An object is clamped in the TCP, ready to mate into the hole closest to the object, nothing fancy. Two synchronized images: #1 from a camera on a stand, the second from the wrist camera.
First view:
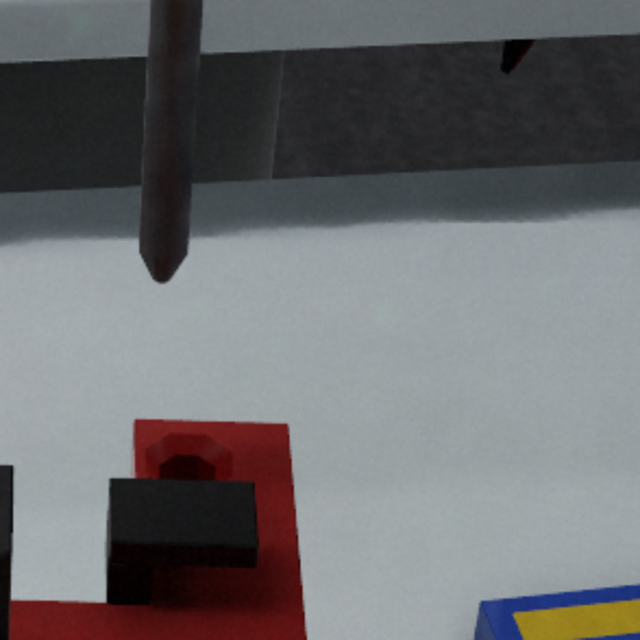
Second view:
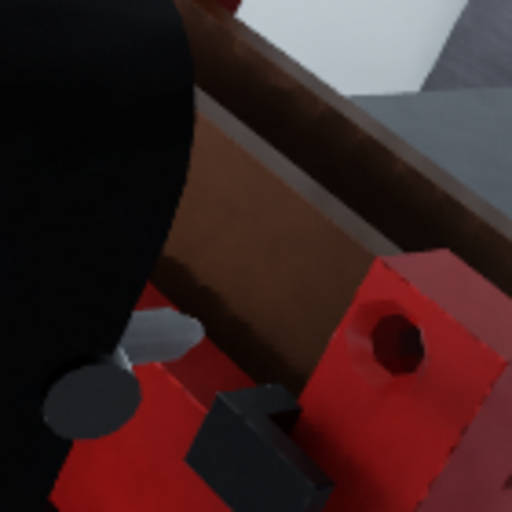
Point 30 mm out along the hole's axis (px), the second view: (209, 374)
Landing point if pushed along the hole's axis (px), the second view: (362, 307)
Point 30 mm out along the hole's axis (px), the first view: (204, 279)
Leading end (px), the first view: (161, 279)
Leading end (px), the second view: (198, 330)
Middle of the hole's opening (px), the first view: (188, 462)
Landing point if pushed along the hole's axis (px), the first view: (148, 450)
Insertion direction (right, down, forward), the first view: [-0.04, 0.76, 0.65]
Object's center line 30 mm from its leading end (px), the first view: (172, 78)
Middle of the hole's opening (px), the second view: (386, 346)
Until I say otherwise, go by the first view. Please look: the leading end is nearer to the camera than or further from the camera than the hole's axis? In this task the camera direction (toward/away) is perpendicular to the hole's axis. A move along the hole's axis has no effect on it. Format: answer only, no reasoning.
Further
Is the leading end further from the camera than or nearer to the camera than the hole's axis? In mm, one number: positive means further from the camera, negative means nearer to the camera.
1.6
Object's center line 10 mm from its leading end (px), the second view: (133, 338)
